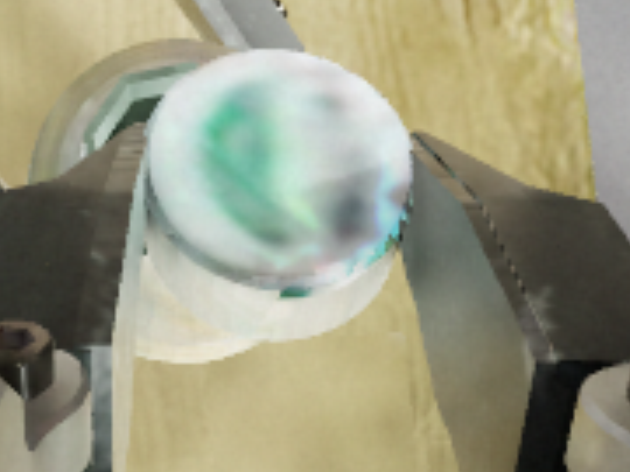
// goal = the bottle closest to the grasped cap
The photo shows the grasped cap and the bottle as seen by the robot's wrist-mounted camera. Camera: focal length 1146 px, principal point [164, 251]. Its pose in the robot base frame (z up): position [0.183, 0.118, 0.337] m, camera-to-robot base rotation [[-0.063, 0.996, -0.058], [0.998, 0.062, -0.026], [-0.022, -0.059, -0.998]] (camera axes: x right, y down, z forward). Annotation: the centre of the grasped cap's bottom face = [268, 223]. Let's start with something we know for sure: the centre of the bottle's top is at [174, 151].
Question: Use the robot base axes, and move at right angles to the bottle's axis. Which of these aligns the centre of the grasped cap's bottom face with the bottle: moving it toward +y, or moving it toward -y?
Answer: -y
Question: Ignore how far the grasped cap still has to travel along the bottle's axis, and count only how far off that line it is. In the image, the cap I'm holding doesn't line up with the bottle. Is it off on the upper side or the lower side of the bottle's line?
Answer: lower
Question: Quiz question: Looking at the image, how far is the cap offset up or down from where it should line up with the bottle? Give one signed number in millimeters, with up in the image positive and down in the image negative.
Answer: -11 mm
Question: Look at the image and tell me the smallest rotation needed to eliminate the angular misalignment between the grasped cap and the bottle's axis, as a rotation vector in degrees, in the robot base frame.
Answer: [0, 24, 0]
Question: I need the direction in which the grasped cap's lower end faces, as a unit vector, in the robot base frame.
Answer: [0.40, 0.00, -0.92]
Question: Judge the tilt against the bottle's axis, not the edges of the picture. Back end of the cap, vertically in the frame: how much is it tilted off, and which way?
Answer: 24°, up
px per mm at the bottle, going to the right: 7.4
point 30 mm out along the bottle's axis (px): [170, 111]
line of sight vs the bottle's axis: 8 degrees
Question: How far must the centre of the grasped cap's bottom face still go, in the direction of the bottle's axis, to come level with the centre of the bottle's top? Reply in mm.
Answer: Unclear when looking along the axis: about 7 to 23 mm. A side view would help.
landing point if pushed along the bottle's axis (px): [259, 235]
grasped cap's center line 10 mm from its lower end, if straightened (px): [275, 216]
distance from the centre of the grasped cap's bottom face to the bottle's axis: 16 mm
